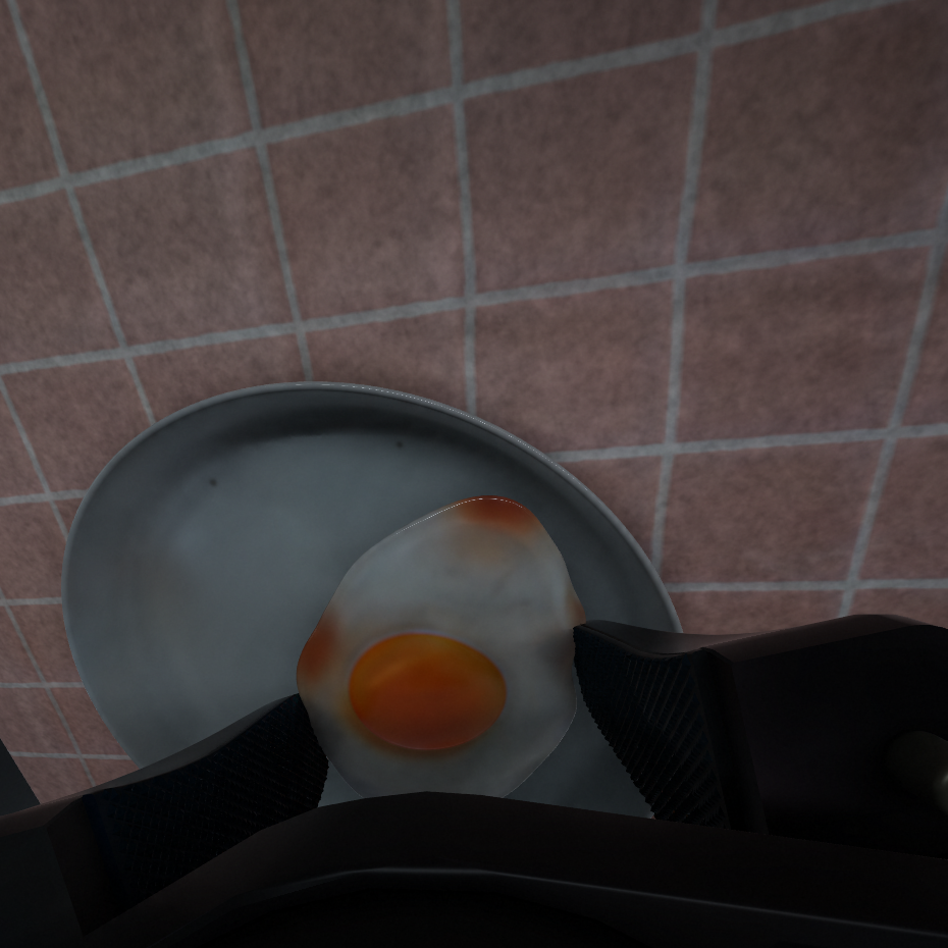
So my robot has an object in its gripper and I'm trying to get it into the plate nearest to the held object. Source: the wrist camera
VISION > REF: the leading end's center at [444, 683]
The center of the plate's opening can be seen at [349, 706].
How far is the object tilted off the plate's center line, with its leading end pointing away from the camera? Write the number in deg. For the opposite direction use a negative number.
5

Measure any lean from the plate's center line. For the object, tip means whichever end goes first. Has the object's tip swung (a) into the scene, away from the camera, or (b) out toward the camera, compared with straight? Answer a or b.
a

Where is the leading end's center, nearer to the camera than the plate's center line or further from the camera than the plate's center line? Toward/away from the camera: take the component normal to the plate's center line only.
Nearer

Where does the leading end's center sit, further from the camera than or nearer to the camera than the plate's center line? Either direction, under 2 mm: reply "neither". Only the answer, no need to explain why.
Nearer

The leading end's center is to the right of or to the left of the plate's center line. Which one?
Right

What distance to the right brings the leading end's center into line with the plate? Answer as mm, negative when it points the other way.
-22

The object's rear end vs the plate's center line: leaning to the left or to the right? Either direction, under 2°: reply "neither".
Right

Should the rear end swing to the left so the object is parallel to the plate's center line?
Yes

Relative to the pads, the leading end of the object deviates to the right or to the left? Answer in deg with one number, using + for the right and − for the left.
-1

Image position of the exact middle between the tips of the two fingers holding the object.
[444, 700]

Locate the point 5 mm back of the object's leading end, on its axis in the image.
[446, 697]

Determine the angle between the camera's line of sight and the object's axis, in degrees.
41

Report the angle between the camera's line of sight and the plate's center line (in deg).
48

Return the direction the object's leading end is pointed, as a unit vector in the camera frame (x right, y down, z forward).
[-0.05, -0.38, 0.92]

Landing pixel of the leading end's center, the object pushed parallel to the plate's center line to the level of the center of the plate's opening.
[448, 660]

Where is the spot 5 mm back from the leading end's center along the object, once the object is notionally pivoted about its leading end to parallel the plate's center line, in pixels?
[441, 697]

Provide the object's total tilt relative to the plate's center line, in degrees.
13
